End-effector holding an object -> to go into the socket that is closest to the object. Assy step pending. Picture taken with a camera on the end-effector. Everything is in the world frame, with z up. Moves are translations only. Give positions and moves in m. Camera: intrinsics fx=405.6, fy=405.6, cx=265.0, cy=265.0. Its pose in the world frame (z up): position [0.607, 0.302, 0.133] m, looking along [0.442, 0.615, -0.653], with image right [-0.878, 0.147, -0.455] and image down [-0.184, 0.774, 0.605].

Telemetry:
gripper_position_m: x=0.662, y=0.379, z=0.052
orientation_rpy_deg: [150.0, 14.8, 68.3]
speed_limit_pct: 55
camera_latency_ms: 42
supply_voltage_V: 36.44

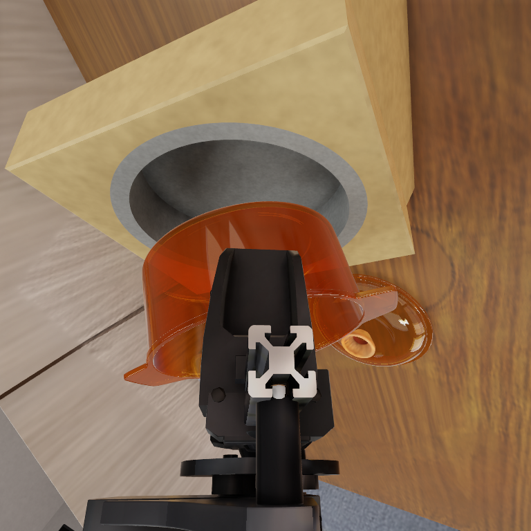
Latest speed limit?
55%

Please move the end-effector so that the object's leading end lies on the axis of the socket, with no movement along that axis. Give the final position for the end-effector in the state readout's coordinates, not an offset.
x=0.658, y=0.368, z=0.056
